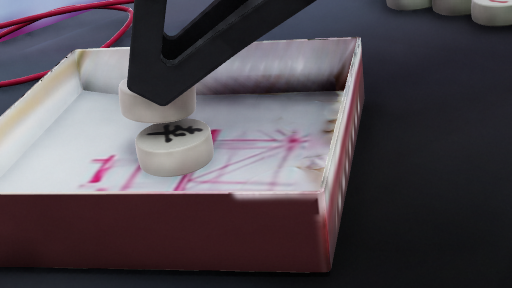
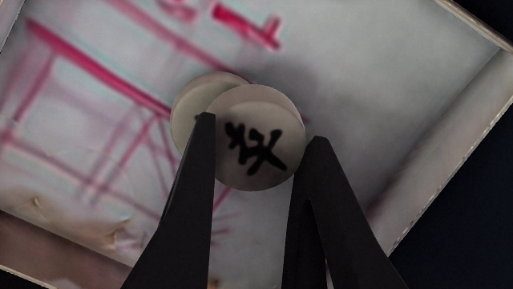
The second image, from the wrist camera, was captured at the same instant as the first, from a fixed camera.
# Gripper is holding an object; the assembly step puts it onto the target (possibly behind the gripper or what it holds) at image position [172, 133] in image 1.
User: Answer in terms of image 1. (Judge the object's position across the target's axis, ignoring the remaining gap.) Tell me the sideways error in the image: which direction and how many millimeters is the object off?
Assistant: Left, 3.4 mm
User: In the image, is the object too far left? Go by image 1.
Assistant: Yes
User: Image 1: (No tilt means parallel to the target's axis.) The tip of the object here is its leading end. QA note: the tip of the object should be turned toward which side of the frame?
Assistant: Right
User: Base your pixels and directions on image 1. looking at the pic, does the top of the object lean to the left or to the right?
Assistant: right
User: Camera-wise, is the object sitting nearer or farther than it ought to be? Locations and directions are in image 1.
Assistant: farther
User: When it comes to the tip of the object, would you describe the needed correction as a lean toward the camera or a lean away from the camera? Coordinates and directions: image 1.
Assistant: Away
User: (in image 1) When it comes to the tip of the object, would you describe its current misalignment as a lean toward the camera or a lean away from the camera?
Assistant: Toward
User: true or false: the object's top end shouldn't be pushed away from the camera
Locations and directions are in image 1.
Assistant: true
